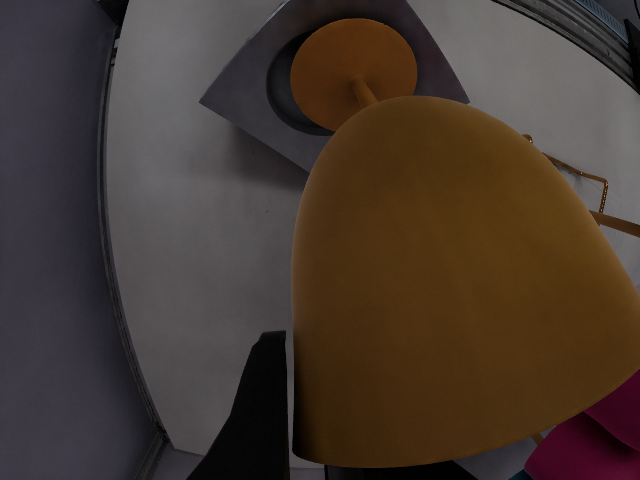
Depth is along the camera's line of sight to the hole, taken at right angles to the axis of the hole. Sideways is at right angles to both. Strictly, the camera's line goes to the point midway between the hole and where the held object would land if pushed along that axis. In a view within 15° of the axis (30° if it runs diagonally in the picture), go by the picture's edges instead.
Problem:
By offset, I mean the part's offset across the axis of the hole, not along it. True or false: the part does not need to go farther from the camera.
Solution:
False

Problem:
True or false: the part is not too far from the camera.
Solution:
True

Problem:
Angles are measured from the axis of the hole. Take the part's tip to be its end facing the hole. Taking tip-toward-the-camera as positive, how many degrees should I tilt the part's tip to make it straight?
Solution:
2 degrees

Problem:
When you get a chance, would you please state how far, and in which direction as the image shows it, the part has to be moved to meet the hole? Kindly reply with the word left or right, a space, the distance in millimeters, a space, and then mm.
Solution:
left 17 mm

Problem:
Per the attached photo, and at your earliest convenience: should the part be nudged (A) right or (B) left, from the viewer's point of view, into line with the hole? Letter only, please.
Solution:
B
